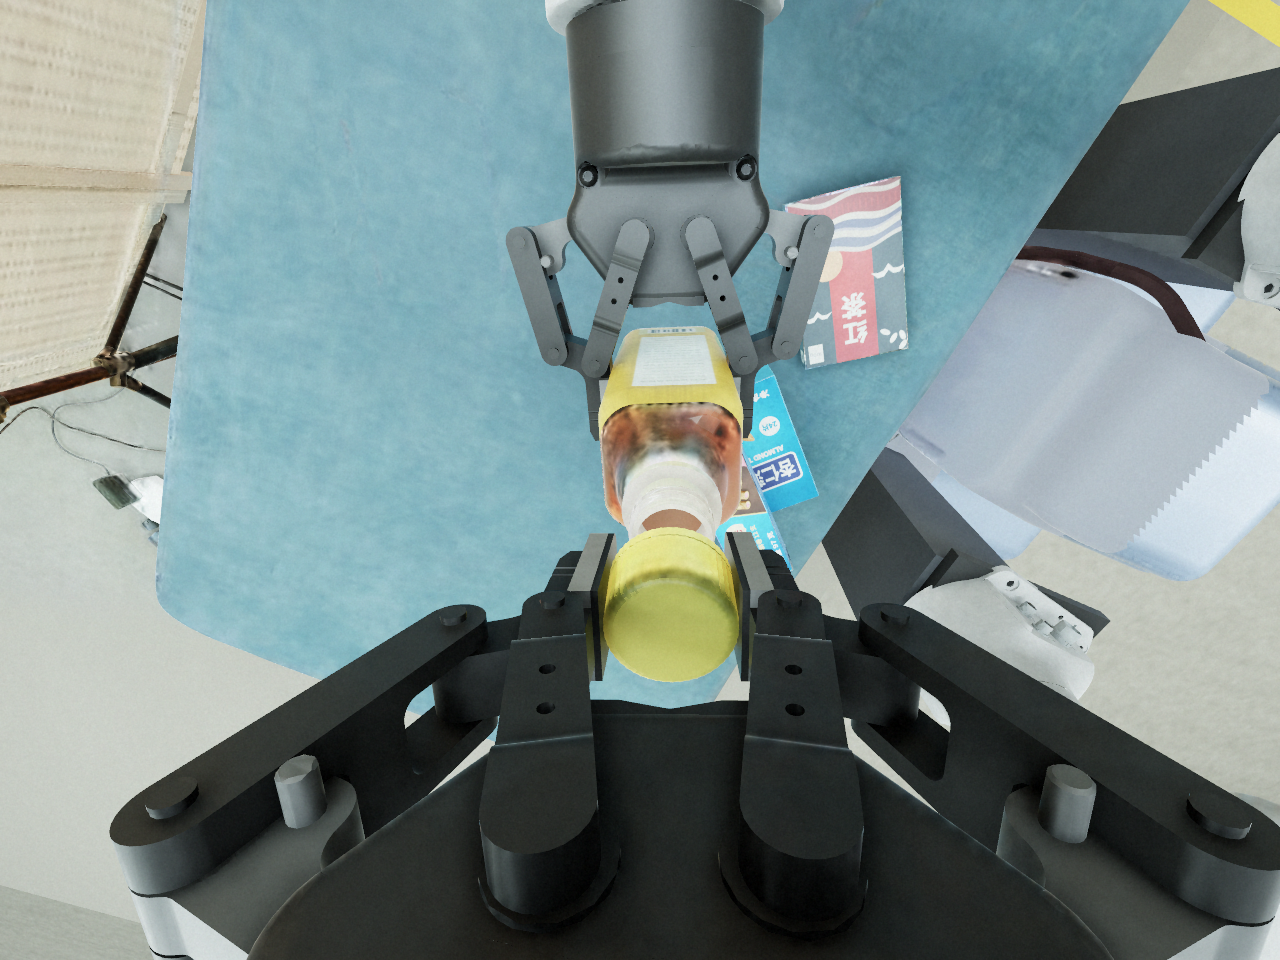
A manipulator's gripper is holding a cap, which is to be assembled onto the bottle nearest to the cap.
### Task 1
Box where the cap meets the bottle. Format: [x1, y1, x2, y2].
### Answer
[570, 430, 850, 710]
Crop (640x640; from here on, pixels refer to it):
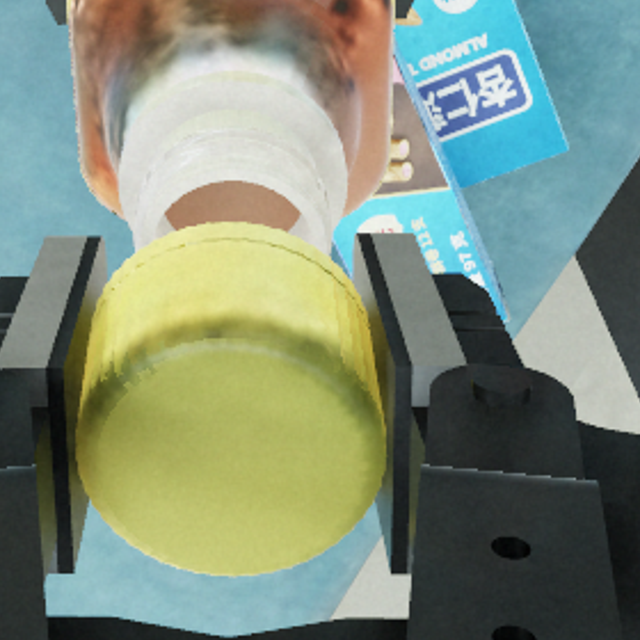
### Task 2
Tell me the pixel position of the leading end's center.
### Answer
[229, 339]
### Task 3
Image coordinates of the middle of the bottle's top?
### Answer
[232, 252]
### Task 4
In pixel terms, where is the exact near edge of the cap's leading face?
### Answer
[229, 217]
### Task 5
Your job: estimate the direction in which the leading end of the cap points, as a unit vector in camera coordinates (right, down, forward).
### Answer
[0.04, -0.42, 0.90]
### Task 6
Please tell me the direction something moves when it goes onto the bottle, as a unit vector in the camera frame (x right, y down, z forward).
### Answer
[0.05, -0.42, 0.91]
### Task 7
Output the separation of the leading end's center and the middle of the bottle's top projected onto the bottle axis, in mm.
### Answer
29 mm
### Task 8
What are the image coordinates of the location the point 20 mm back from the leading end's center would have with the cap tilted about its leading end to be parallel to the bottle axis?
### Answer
[229, 456]
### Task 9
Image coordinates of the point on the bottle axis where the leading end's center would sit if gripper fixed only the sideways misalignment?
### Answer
[232, 383]
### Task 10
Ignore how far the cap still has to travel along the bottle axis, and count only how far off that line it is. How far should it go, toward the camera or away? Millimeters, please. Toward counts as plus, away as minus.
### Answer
-6 mm
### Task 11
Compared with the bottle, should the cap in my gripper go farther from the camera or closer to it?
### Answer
It should go farther from the camera.
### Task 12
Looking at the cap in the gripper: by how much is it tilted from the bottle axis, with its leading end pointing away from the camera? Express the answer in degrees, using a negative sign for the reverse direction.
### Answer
0
